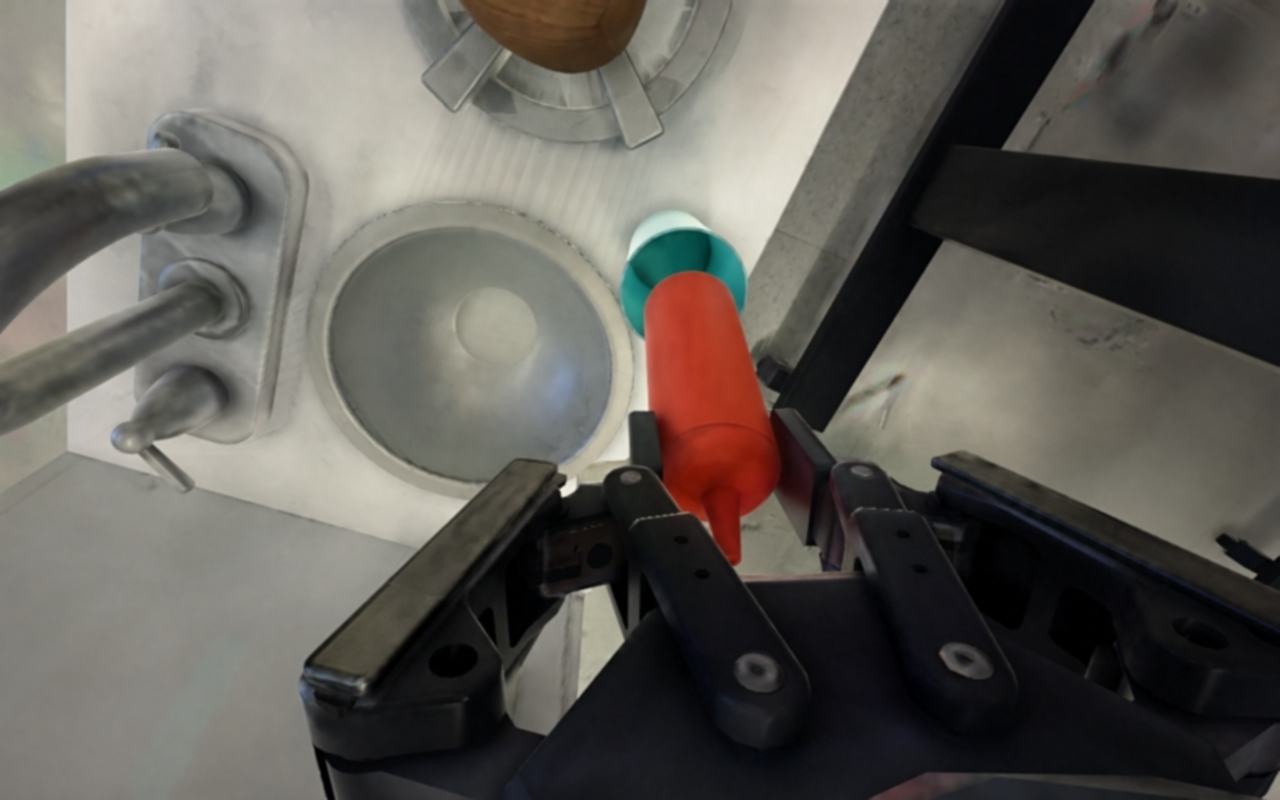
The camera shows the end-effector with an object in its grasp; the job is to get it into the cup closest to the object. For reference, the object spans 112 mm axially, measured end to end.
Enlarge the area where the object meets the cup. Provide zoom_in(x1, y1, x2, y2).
zoom_in(470, 120, 1020, 670)
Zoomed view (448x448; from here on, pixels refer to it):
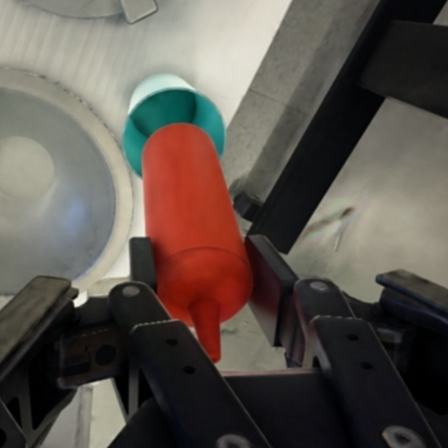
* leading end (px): [178, 155]
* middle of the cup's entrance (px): [174, 140]
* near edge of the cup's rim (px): [158, 92]
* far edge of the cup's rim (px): [189, 185]
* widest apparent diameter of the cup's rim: 102 px
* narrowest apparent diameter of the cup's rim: 96 px
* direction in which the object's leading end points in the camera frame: [-0.02, -0.63, 0.77]
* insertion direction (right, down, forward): [-0.03, -0.45, 0.89]
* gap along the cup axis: 3.5 mm
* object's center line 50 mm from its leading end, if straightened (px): [192, 198]
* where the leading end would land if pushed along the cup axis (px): [177, 153]

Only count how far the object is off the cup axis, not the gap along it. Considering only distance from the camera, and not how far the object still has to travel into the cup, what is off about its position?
It is too far from the camera

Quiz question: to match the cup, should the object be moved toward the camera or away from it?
Toward it

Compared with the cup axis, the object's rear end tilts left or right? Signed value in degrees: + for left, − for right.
4.7

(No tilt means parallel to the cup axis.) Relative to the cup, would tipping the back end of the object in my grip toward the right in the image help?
Yes

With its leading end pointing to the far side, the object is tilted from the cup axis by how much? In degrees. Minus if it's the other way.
-11.7

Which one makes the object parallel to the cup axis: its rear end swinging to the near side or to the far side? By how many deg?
near side, 11.7°
